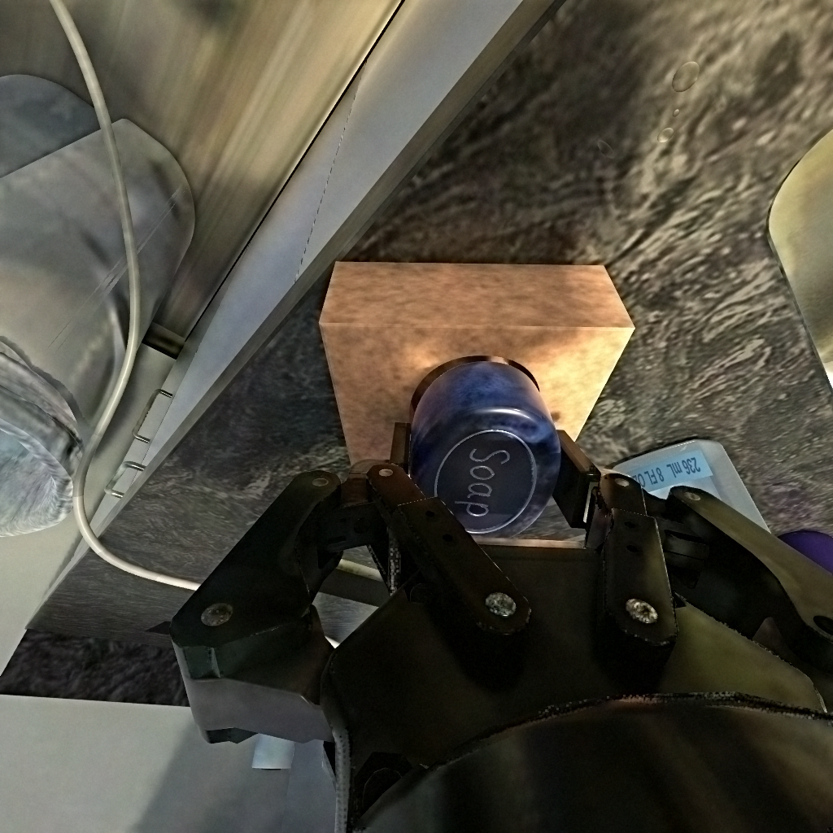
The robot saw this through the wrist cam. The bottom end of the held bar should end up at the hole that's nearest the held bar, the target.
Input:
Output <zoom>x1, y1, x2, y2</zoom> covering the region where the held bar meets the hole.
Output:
<zoom>380, 320, 650, 590</zoom>
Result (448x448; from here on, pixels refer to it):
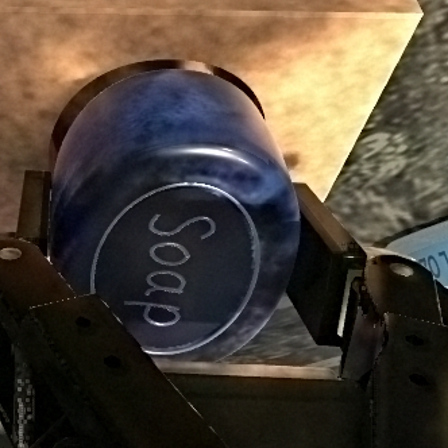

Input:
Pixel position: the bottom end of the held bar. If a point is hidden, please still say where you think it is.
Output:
(158, 193)

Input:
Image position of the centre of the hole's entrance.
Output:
(153, 165)

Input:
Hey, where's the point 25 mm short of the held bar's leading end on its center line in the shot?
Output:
(171, 264)

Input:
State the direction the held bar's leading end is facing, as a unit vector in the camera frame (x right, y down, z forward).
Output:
[0.00, -0.60, 0.80]

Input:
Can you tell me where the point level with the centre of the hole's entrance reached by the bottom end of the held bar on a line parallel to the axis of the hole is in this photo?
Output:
(154, 152)

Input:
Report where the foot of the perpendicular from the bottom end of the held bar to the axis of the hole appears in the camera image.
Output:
(156, 205)

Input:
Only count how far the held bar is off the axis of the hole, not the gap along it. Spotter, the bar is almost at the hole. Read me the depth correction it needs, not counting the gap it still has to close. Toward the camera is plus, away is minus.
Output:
-5.4 mm

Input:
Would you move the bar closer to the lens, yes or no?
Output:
No

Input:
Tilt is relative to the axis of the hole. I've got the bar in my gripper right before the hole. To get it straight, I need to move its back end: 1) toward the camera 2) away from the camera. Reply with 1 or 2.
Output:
2

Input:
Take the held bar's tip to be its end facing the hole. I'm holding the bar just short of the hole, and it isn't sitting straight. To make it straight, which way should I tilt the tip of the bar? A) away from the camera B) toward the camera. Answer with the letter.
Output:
B

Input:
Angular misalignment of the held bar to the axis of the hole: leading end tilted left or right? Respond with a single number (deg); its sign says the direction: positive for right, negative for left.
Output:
-3

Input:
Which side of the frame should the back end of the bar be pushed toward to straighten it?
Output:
Left
